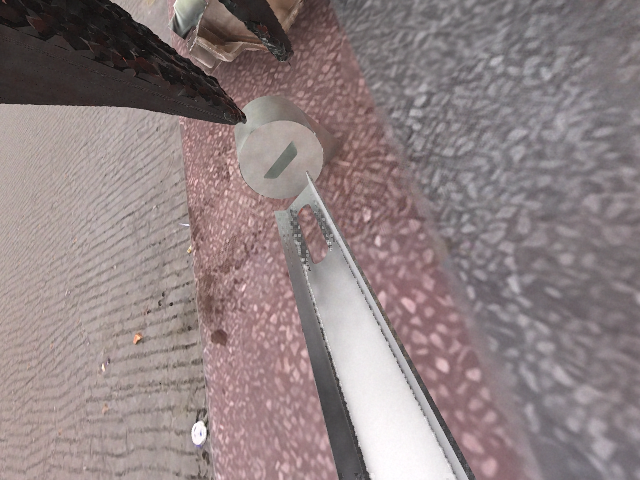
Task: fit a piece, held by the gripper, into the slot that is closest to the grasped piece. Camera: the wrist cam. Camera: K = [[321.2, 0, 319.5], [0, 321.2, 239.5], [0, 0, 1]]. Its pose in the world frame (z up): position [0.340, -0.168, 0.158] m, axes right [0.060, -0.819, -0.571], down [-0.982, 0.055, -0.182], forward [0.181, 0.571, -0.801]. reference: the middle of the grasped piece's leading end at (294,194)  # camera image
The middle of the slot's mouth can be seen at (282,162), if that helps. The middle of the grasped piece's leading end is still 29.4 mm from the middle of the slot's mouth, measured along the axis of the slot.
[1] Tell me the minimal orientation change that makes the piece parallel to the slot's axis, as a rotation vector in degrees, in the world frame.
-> [2, -5, -3]
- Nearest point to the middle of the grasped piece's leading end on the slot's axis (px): (294,195)
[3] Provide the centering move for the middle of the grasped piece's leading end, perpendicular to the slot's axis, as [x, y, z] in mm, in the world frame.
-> [-0.3, 0.2, -0.3]
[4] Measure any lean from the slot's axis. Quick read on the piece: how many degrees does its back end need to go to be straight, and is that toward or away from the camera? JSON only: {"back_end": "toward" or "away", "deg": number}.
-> {"back_end": "away", "deg": 6.4}
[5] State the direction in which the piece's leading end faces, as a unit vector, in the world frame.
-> [0.66, 0.62, -0.42]
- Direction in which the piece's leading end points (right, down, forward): [-0.23, -0.54, 0.81]
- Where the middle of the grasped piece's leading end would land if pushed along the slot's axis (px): (282,161)
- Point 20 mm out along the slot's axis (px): (290,184)
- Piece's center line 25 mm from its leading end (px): (307,226)
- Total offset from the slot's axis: 0 mm
